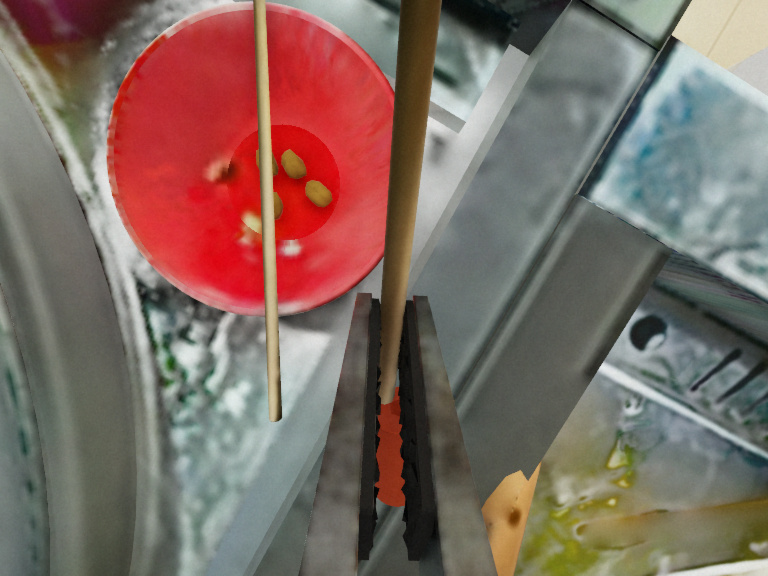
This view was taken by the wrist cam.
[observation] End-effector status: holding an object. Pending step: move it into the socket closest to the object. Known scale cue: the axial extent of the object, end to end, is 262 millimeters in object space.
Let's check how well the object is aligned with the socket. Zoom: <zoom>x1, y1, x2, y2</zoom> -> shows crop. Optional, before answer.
<zoom>270, 320, 470, 520</zoom>
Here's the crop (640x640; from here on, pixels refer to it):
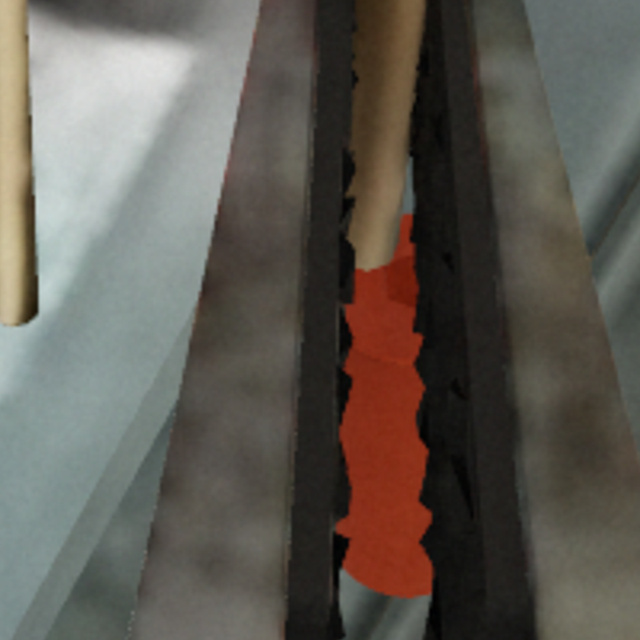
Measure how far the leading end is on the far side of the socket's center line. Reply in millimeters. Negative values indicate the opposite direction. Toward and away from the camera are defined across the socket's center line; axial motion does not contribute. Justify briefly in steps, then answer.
Leading end at (365,249), socket at (411,280)
Gap along the axis ≈ 11.5 mm
Pushed straight in, it lands at (365,326)
Its miss has a component of 46.9 px towards the camera
Scale that way ≈ 7.0 px/mm
Offset = 46.9 / 7.0 = 6.7 mm
=> -6.7
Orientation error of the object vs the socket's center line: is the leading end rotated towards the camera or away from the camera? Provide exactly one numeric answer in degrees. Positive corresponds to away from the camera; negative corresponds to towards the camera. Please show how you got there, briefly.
If it were straight, the object would be seen about 45° from end-on
It's seen about 34° from end-on
Its back end leans 45 - 34 = 11° towards the camera, so its leading end points away from the camera
=> 11
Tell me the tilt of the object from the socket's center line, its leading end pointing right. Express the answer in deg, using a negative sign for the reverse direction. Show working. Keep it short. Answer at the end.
Leading end at (365,249)
30 mm back along its center line: (384,50)
If it were straight, that would be at (367,9)
The difference has a component of 19.0 px right
At about 11.03 px/mm, that's 19.0 / 11.03 = 1.7 mm
Its back end leans asin(1.7 / 30) = 3° that way, so its leading end points left
=> -3
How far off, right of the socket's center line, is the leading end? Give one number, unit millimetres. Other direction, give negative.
-5.2
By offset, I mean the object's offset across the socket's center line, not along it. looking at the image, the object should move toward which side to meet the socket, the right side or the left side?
the right side
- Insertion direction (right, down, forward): [0.00, 0.89, 0.45]
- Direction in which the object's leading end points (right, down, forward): [-0.05, 0.79, 0.61]
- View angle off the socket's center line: 43 deg
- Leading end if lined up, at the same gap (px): (414,205)
